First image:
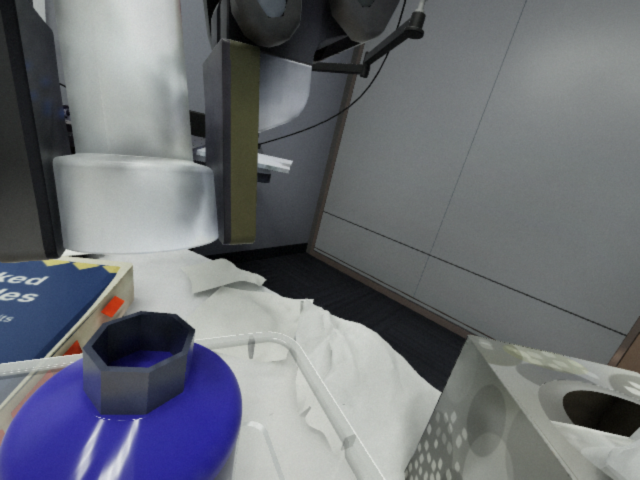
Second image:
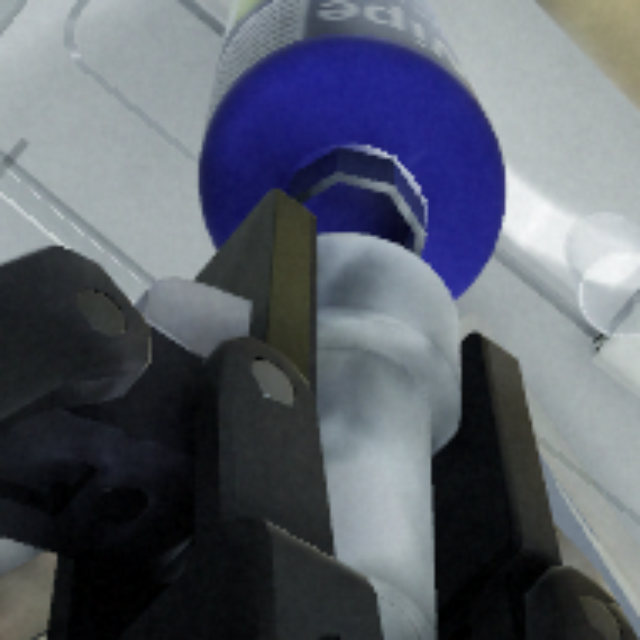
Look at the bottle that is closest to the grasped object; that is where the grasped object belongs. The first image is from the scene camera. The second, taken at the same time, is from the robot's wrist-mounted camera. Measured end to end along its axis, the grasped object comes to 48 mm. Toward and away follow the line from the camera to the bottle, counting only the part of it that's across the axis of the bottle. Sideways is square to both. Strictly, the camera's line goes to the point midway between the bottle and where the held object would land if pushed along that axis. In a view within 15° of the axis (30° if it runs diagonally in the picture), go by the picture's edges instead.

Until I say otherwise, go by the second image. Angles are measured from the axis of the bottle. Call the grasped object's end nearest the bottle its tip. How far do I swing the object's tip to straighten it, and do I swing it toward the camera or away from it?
12.0°, away from the camera
